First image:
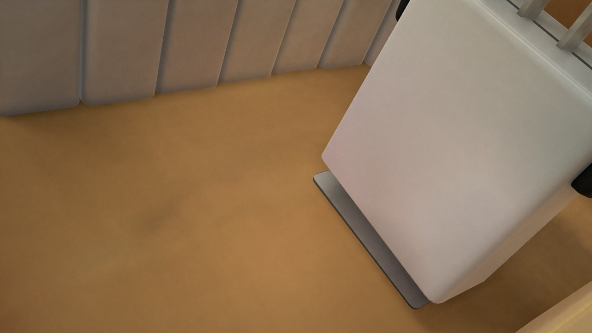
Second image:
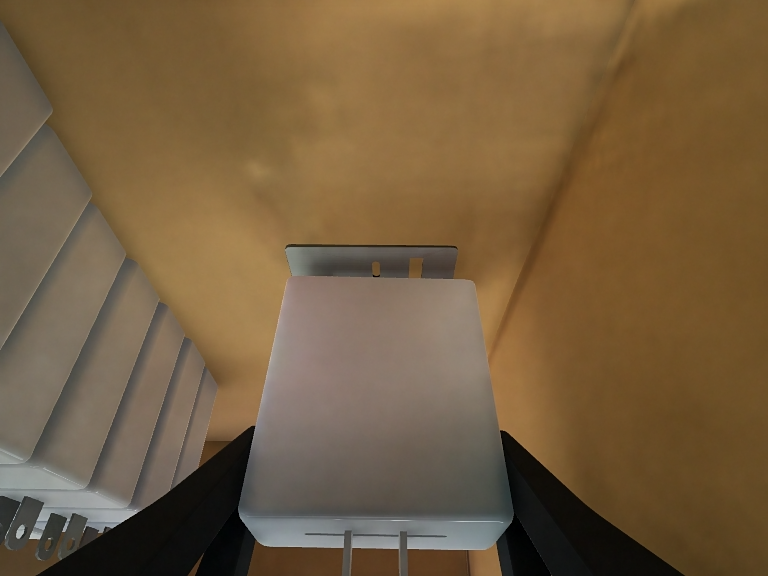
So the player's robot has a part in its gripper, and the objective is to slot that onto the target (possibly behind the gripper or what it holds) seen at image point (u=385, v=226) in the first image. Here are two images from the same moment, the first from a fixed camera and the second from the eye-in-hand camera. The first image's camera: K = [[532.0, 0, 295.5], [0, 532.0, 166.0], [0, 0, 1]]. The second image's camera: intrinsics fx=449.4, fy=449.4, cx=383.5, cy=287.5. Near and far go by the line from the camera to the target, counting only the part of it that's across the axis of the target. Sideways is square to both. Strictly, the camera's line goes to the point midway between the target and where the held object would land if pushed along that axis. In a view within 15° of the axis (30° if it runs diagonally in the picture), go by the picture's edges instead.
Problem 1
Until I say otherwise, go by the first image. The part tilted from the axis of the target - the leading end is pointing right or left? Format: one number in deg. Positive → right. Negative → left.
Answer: -2
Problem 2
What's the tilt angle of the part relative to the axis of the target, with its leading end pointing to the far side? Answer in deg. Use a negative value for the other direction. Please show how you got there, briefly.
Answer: If it were straight, the part would be seen about 48° from end-on
It's seen about 52° from end-on
Its rear end leans 52 - 48 = 4° to the far side, so its leading end points to the near side
So: -4
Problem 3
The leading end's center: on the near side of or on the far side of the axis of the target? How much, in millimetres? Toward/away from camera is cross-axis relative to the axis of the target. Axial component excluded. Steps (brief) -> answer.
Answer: The first image: leading end at (401, 214), target at (385, 226)
The second image: leading end at (380, 306), target at (371, 271)
Let g be the gap along the axis, d the offset away from the first image's camera, and s the offset to the right in the first image
s ≈ 1.5 mm
In the first image it looks 5.3 mm out along the axis: 0.72 g + 0.7 d = 5.3
In the second image it looks 10.2 mm out along the axis: 0.78 g - 0.57 d - 0.27 s = 10.2
Solving: g = 10.9 mm, d = -3.7 mm
So: near side, 3.7 mm
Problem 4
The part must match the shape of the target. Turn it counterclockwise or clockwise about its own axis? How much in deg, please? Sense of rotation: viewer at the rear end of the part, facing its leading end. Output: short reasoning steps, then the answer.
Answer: Across its leading end, its midline runs from (348, 148) to (463, 292)
Matched to the target, that would run from (346, 148) to (464, 291)
So it's rolled about 1° clockwise
So: counterclockwise, 1 degree
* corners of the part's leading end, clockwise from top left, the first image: (317, 154), (376, 142), (490, 278), (433, 307)
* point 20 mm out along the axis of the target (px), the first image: (415, 184)
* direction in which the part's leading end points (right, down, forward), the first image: [-0.37, 0.68, 0.64]
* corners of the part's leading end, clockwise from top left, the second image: (285, 274), (476, 278), (463, 333), (296, 329)
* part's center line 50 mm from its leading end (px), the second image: (376, 476)
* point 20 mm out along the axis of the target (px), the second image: (370, 326)
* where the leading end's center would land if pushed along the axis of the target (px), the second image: (381, 277)
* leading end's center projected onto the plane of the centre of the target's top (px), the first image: (385, 236)
